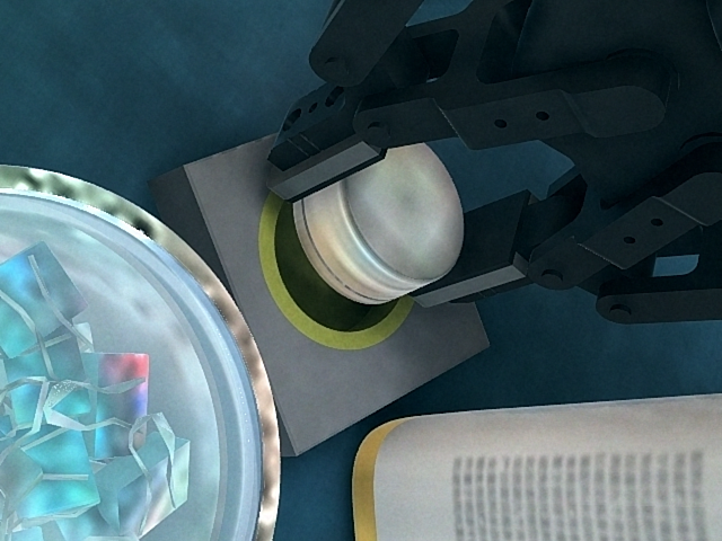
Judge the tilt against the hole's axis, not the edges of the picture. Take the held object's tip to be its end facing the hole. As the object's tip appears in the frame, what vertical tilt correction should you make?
Tip tilted up

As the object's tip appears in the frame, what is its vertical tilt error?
Tip tilted down

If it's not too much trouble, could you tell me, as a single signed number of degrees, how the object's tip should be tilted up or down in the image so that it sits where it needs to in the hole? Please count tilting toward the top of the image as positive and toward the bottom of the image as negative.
+8°

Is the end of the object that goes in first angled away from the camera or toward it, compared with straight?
toward

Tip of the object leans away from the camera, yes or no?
No

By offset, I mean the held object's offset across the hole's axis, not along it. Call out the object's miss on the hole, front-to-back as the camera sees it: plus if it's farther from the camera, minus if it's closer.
+2.2 mm

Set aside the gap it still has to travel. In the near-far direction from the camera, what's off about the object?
It's too far from the camera.

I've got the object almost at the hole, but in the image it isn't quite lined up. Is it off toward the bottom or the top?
top

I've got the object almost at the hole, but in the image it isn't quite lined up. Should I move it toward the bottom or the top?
bottom

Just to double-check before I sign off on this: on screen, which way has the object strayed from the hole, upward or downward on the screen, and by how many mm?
Upward, 4.9 mm
